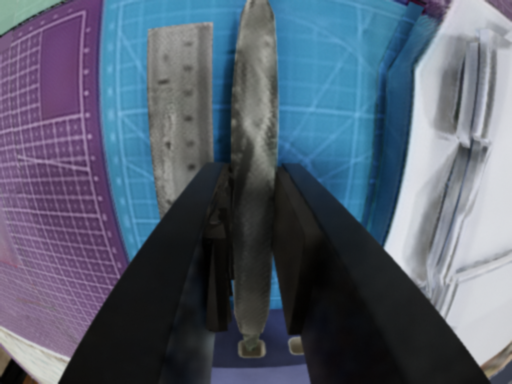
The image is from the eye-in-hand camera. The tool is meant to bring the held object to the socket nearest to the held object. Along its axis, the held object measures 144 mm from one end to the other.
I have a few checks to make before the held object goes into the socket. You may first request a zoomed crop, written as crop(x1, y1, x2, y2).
crop(190, 274, 300, 384)
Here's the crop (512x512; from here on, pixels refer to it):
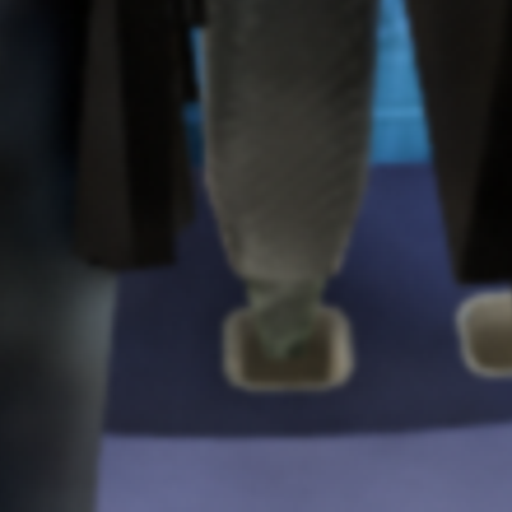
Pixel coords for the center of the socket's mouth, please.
(287, 346)
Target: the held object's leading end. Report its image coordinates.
(284, 357)
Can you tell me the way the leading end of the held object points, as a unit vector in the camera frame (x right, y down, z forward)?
[-0.02, 0.97, 0.25]
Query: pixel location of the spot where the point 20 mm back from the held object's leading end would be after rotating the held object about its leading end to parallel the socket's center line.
(284, 251)
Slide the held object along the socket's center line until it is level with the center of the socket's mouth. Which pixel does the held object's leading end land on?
(284, 380)
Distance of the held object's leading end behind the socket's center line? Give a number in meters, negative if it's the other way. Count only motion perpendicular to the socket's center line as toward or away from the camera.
-0.0045
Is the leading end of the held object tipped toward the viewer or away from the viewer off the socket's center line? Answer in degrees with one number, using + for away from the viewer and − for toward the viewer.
-7
